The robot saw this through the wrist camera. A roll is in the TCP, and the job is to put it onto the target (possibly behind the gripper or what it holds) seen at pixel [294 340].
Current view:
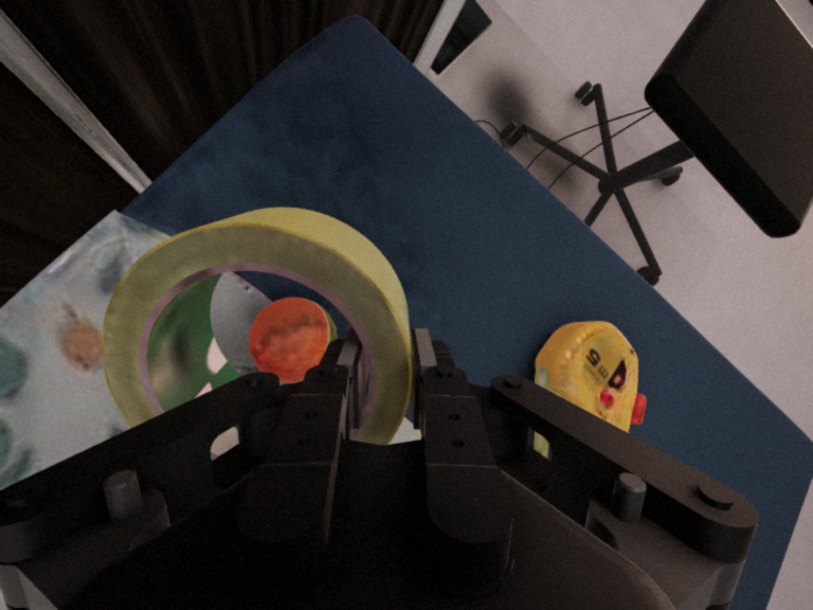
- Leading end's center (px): x=294, y=324
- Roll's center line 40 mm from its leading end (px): x=266, y=367
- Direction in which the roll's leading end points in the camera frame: [-0.02, -0.33, 0.94]
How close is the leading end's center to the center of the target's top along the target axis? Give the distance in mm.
Can't tell exactly when looking along the axis: probably 13 to 36 mm. A look from the side would settle it.
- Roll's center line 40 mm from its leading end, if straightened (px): x=296, y=321
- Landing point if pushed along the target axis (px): x=293, y=326
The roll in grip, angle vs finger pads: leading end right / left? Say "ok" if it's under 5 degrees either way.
ok
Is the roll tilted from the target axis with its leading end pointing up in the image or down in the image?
Up
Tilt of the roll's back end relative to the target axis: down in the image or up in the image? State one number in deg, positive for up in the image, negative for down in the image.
-24
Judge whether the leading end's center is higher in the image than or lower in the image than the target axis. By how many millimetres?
Higher, 7.0 mm
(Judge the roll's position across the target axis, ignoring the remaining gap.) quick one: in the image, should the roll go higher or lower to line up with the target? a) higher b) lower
b
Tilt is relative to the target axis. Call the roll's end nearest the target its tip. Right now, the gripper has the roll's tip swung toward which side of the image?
Right
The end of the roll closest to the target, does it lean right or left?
It leans right.
